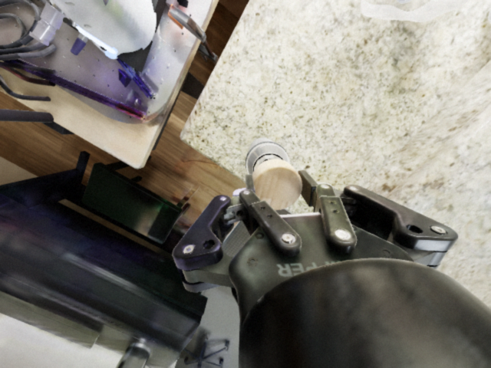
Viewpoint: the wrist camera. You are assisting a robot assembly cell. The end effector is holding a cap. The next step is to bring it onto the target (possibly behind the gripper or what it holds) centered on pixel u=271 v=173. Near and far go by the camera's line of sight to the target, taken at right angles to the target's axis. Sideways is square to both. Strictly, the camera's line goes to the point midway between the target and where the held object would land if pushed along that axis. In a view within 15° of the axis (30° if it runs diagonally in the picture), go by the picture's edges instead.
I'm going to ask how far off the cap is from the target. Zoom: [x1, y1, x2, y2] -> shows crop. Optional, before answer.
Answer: [220, 110, 320, 210]
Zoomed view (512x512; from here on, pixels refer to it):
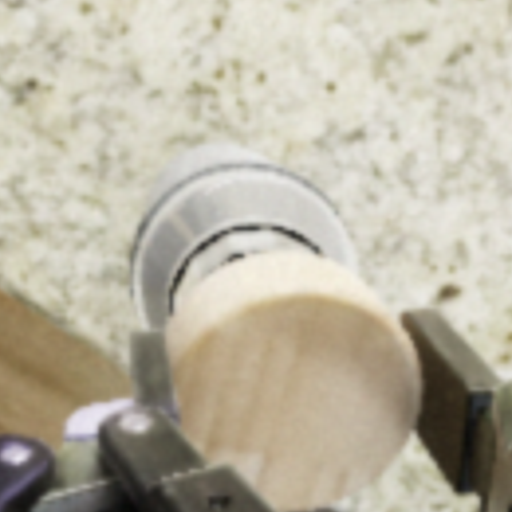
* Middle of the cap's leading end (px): [273, 360]
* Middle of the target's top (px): [261, 327]
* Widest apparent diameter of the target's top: 177 px
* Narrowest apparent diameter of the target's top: 166 px
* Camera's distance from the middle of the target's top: 20.4 cm
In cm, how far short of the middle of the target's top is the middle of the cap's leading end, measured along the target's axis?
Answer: Unclear from this far: probably 1.8 to 3.9 cm. A closer look would settle it.
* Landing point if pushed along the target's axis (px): [261, 330]
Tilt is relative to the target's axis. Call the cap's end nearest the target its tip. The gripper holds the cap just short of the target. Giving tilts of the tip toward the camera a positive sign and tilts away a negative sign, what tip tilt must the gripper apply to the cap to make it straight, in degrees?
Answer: -8°
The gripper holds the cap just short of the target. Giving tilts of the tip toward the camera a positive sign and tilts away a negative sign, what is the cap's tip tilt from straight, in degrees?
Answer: +8°
